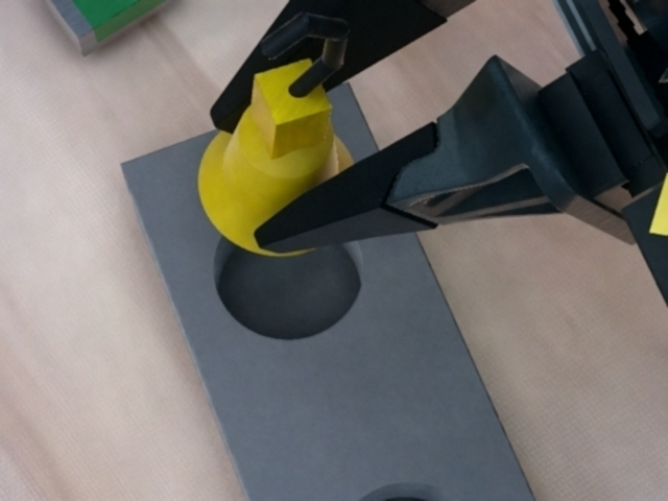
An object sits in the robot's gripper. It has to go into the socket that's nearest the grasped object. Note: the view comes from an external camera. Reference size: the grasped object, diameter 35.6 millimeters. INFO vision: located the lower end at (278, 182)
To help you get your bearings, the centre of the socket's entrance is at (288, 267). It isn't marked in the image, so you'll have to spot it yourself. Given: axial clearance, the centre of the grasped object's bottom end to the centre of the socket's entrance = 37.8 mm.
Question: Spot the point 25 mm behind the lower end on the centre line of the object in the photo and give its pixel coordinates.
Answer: (286, 132)
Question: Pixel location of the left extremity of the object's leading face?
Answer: (198, 183)
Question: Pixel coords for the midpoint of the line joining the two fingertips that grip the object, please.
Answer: (248, 178)
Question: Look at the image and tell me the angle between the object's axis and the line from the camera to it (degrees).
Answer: 25
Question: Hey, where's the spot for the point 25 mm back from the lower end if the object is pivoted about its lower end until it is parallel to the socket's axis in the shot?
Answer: (275, 137)
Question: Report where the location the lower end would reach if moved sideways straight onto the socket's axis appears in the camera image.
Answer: (285, 212)
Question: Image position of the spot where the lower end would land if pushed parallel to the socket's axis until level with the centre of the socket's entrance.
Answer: (282, 240)
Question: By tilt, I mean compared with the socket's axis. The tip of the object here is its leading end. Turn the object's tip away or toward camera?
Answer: away
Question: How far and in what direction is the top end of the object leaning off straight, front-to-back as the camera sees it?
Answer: 3° away from the camera
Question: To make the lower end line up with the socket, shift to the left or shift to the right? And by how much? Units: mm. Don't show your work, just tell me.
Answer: 1.2 mm right
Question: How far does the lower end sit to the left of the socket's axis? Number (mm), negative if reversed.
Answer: 1.2
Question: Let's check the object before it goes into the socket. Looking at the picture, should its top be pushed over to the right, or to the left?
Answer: Left
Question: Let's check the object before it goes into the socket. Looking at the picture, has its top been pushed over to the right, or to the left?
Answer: Right
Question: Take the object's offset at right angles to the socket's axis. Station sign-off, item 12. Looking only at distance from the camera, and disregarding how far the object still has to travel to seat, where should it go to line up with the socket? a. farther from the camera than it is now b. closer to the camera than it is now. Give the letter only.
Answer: b
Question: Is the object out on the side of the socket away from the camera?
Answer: Yes
